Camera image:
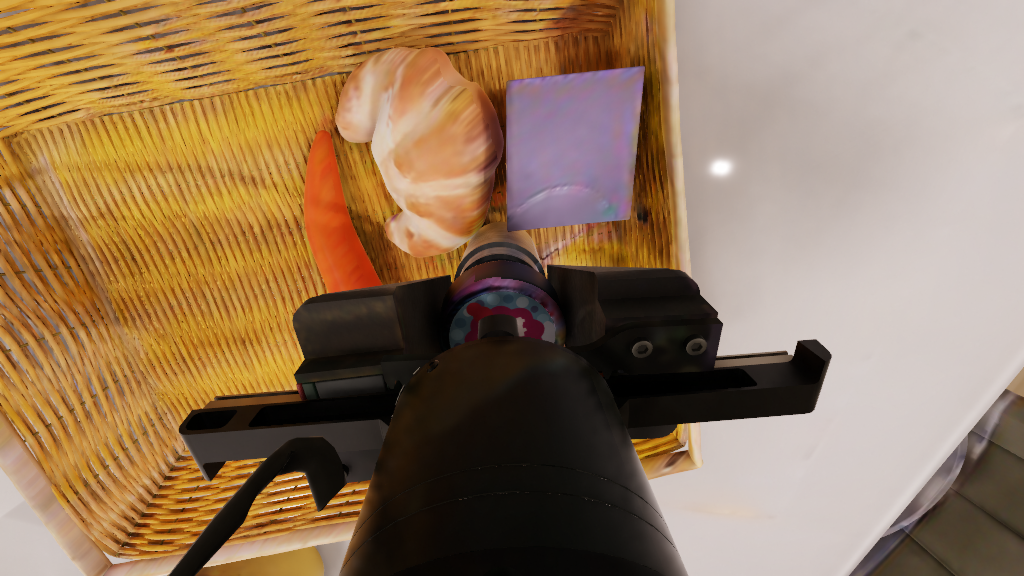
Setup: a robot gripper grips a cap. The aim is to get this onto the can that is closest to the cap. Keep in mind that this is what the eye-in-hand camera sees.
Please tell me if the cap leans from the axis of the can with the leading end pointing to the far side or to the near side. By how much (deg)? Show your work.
Leading end at [501, 315]
10 mm back along its center line: [502, 328]
If it were straight, that would be at [501, 325]
The difference has a component of 3.2 px to the far side
At about 2.33 px/mm, that's 3.2 / 2.33 = 1.4 mm
Its back end leans asin(1.4 / 10) = 8° that way, so its leading end points to the near side
=> 8 deg to the near side

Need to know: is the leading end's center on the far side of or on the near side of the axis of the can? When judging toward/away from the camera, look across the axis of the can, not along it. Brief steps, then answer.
Leading end at [501, 315], can at [500, 297]
Gap along the axis ≈ 12.3 mm
Pushed straight on, it lands at [501, 304]
Its miss has a component of 6.6 px to the far side
Scale that way ≈ 2.1 px/mm
Offset = 6.6 / 2.1 = 3.1 mm
=> Far side

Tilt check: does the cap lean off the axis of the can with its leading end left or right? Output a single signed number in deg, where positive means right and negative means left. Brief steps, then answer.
Leading end at [501, 315]
10 mm back along its center line: [502, 328]
If it were straight, that would be at [501, 325]
The difference has a component of 0.9 px right
At about 2.55 px/mm, that's 0.9 / 2.55 = 0.4 mm
Its back end leans asin(0.4 / 10) = 2° that way, so its leading end points left
=> -2

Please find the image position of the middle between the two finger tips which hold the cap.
[499, 276]

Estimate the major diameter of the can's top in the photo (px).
91

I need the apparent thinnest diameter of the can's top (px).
84

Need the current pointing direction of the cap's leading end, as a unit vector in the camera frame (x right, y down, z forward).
[-0.05, -0.45, 0.89]

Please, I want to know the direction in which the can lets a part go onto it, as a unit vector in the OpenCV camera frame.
[-0.02, -0.32, 0.95]

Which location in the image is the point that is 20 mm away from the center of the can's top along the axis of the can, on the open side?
[499, 315]

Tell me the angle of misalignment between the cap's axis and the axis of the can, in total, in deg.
8
